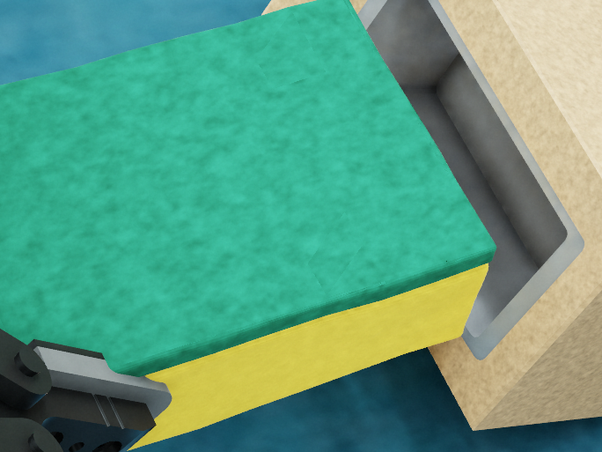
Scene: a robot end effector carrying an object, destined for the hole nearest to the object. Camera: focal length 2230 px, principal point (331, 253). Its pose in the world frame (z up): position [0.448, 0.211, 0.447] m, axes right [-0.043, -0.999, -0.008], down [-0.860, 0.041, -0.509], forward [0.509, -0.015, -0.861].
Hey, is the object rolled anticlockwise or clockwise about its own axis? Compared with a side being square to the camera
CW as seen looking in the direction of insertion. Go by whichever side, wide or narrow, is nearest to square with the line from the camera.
Anticlockwise
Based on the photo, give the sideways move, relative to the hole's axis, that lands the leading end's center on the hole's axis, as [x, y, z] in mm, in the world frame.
[0.8, -0.6, 1.3]
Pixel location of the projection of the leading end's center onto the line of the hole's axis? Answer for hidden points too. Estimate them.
(410, 155)
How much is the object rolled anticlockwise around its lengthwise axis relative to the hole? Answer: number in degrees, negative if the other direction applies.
0
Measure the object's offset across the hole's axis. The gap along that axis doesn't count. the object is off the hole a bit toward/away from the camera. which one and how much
away, 0.8 mm
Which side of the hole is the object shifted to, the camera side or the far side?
The far side, 0.8 mm.
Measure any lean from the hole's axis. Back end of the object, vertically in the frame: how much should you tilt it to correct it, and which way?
15°, up
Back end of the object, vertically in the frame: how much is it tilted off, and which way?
15°, down
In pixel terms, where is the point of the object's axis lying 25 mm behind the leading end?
(300, 194)
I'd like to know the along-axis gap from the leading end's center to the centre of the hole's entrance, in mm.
8.5
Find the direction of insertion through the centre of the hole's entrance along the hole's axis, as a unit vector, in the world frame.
[0.32, -0.78, -0.54]
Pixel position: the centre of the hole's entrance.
(440, 155)
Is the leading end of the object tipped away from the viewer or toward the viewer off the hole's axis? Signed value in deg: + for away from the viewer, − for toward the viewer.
-17
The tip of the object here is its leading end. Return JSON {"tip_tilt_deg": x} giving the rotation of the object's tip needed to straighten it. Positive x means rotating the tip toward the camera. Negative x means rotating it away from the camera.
{"tip_tilt_deg": -17}
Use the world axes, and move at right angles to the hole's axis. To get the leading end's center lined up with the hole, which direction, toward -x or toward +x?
+x
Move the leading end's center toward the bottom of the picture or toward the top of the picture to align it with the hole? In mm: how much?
1.4 mm up
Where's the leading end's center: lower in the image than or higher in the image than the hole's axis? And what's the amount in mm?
1.4 mm lower
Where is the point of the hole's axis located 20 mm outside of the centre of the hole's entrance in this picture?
(368, 156)
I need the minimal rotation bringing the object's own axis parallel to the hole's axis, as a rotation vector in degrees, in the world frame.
[20, 9, -1]
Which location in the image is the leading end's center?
(407, 162)
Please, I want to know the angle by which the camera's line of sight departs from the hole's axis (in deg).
47
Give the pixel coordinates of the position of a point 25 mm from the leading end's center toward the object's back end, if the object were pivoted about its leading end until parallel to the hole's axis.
(314, 163)
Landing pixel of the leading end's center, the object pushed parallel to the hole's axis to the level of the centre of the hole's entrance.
(437, 162)
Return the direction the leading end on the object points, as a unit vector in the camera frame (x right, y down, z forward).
[0.89, -0.28, 0.37]
